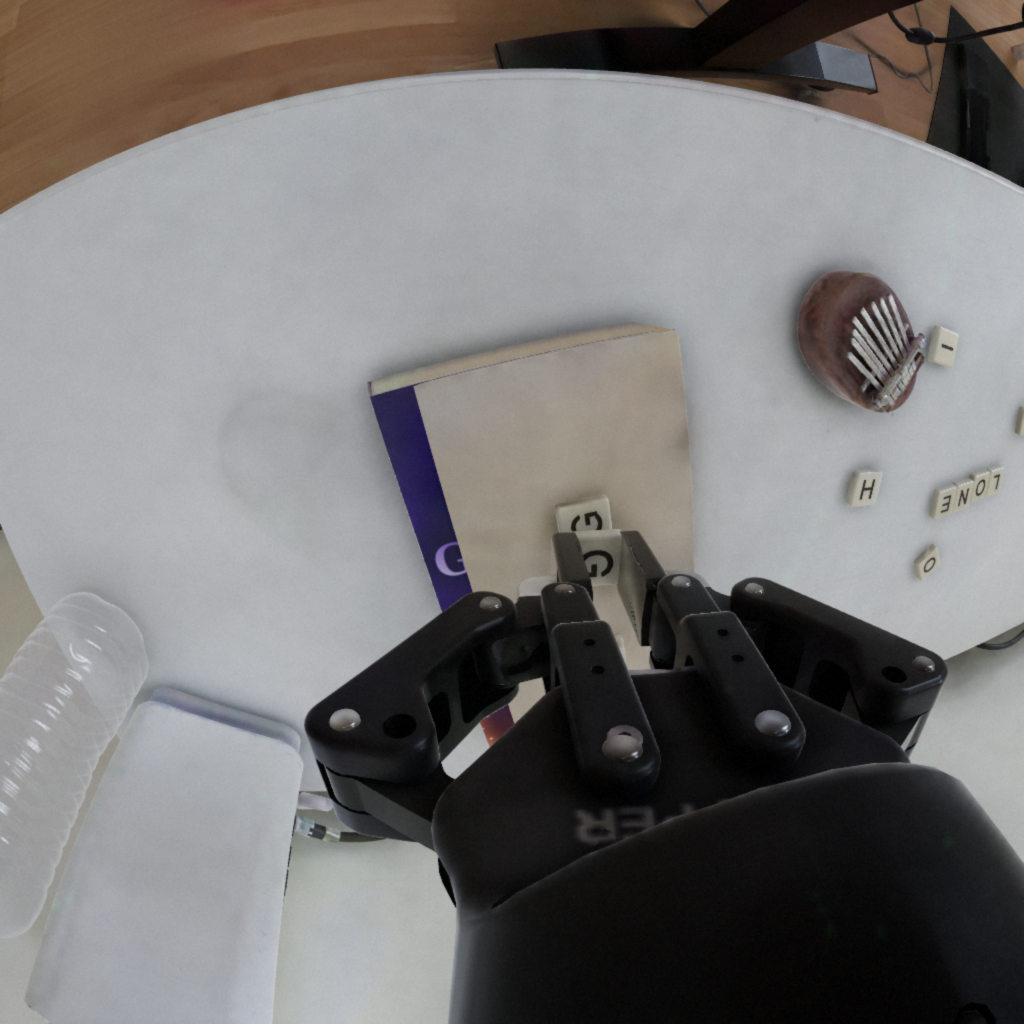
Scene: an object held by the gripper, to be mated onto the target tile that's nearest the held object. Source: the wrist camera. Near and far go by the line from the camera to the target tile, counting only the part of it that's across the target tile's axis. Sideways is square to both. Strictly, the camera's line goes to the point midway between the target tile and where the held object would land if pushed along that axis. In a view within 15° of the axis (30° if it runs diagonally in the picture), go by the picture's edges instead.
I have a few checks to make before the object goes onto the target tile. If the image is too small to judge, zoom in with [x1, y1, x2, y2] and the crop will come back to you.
[520, 470, 640, 590]
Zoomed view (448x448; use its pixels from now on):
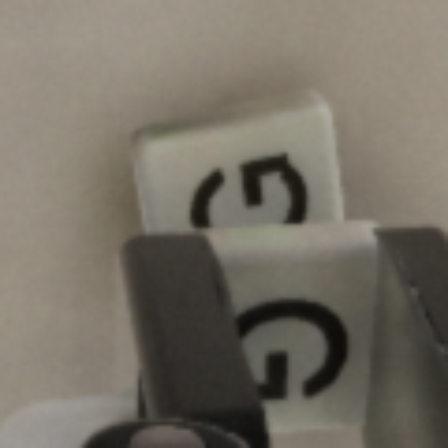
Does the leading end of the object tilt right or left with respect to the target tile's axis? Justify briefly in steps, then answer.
Leading end at (272, 317)
10 mm back along its center line: (290, 377)
If it were straight, that would be at (300, 376)
The difference has a component of 9.6 px left
At about 11.65 px/mm, that's 9.6 / 11.65 = 0.8 mm
Its back end leans asin(0.8 / 10) = 5° that way, so its leading end points right
Answer: right
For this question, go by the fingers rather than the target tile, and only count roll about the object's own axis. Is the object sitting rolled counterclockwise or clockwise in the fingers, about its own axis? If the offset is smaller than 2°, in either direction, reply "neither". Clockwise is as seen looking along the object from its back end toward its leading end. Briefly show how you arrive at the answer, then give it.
Across its leading end, its midline runs from (166, 323) to (377, 310)
Square in the fingers, that would run from (166, 321) to (376, 312)
So it's rolled about 1° counterclockwise
Answer: neither
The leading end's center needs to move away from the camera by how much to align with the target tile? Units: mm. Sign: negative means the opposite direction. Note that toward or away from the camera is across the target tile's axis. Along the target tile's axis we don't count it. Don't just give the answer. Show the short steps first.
Leading end at (272, 317), target tile at (247, 213)
Gap along the axis ≈ 14.7 mm
Pushed straight on, it lands at (235, 239)
Its miss has a component of 18.4 px farther from the camera
Scale that way ≈ 8.85 px/mm
Offset = 18.4 / 8.85 = 2.1 mm
Answer: -2.1
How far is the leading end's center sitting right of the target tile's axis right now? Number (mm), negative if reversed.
-2.1
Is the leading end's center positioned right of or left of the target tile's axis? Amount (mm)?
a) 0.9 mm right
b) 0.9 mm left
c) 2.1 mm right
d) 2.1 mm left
d
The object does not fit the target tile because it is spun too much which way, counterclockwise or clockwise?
clockwise
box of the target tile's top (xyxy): [133, 101, 353, 320]
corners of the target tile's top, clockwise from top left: (133, 147), (333, 101), (353, 275), (163, 320)
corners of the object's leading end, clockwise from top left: (166, 229), (382, 217), (371, 398), (166, 412)
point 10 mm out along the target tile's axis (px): (272, 263)
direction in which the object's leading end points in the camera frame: [-0.02, -0.45, 0.89]
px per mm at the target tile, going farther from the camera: 8.9
